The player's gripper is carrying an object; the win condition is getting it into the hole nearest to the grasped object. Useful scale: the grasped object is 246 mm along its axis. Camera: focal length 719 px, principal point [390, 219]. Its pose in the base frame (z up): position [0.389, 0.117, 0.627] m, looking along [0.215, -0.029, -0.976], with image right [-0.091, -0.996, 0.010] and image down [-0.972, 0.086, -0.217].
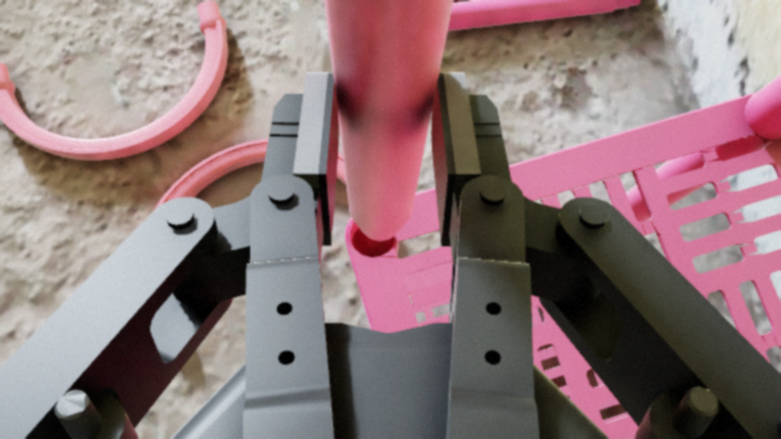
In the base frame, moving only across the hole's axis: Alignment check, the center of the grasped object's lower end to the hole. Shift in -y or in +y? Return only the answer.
+y
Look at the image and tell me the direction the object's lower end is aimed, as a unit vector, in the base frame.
[-0.04, 0.02, -1.00]
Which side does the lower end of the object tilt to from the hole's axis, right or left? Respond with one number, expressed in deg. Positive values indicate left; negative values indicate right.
+1
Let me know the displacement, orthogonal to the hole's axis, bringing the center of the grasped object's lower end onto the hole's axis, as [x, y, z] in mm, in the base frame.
[0.5, 3.5, 0.0]
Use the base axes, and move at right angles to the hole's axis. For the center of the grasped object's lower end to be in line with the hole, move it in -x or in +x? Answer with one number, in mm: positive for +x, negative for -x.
+0.5
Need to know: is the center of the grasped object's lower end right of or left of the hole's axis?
right
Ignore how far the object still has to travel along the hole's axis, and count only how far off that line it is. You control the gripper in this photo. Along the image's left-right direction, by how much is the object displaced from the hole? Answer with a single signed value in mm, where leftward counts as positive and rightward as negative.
-3.5 mm
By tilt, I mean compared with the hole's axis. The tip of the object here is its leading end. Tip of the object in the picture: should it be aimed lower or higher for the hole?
higher
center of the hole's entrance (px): [373, 234]
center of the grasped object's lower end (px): [380, 220]
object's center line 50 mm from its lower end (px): [381, 184]
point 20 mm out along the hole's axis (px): [372, 225]
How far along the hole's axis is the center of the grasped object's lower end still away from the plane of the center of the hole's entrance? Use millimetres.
Unclear from nearly end-on: roughly 9 to 43 mm. A look from the side would settle it.
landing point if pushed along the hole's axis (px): [380, 234]
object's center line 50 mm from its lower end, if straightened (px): [379, 189]
